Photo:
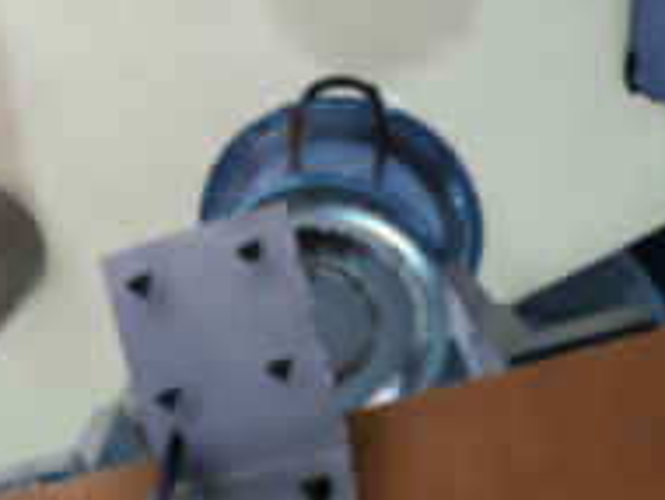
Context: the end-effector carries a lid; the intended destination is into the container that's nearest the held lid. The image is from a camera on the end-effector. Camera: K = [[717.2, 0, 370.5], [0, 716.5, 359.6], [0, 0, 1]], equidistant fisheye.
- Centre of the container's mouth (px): [321, 298]
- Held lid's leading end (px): [307, 323]
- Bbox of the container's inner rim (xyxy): [206, 184, 441, 398]
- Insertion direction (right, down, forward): [0.06, -0.52, 0.85]
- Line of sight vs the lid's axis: 27°
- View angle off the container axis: 27°
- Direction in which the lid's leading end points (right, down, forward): [-0.07, -0.49, 0.87]
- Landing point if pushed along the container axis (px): [310, 310]
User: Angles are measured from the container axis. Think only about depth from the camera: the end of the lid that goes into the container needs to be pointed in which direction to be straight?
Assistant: Toward the camera
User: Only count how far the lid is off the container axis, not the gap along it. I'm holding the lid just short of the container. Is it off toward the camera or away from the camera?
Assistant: It's off away from the camera.
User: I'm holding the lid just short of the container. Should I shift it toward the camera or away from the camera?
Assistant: I should shift it toward the camera.
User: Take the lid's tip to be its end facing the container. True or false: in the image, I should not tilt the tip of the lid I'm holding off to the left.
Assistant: True
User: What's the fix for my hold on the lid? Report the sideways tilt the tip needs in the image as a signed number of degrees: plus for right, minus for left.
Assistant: 7°
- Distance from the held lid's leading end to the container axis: 5 mm
